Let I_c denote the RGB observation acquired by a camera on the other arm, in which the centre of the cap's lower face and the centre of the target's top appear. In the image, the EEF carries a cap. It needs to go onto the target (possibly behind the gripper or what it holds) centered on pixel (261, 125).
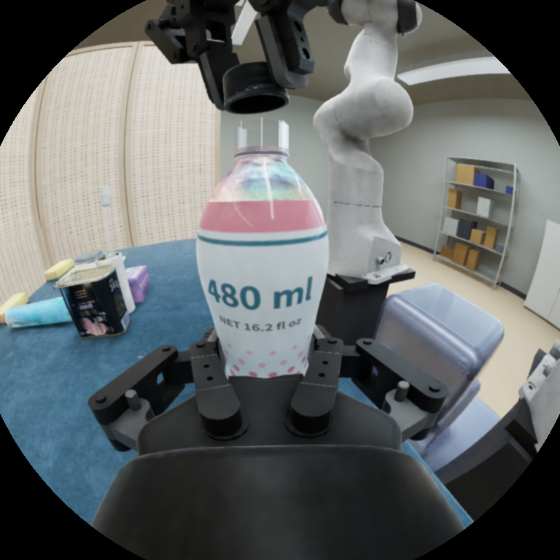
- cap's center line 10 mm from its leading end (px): [255, 87]
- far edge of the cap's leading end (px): [257, 113]
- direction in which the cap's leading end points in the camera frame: [0.10, 0.88, 0.46]
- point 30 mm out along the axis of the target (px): [262, 75]
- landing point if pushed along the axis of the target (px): [256, 123]
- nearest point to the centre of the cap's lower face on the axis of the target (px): [261, 106]
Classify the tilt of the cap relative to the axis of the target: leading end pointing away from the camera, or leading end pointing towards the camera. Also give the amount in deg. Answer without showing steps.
3° away
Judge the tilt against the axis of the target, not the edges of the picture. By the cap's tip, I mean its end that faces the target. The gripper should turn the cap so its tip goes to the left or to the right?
So the tip goes to the left.
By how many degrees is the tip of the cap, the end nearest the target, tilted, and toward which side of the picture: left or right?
7° to the right
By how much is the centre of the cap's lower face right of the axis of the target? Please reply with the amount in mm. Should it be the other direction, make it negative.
-2.4
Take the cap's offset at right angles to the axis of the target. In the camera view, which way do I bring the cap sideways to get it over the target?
To the right
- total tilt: 7°
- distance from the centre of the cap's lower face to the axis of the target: 3.4 mm
